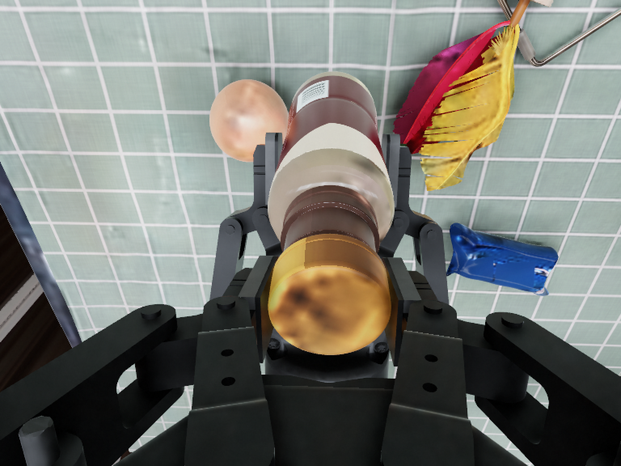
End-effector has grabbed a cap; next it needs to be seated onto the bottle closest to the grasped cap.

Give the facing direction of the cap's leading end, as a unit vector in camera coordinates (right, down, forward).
[0.04, -0.53, 0.85]
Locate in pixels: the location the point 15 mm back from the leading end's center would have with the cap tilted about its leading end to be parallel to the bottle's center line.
(329, 312)
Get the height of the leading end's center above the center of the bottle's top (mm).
6.1 mm
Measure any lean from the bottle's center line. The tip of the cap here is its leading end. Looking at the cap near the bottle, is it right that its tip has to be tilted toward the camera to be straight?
Yes
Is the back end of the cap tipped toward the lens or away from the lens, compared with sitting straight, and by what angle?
Toward the lens, 2°
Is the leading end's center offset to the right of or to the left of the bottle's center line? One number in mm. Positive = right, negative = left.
0.1
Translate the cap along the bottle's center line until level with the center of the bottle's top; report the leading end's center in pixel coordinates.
(329, 270)
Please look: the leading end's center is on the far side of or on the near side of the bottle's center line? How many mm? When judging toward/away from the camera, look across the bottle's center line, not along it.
far side, 0.4 mm
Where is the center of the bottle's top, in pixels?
(329, 269)
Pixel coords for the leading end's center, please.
(329, 281)
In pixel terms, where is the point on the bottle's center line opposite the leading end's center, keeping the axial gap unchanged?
(329, 280)
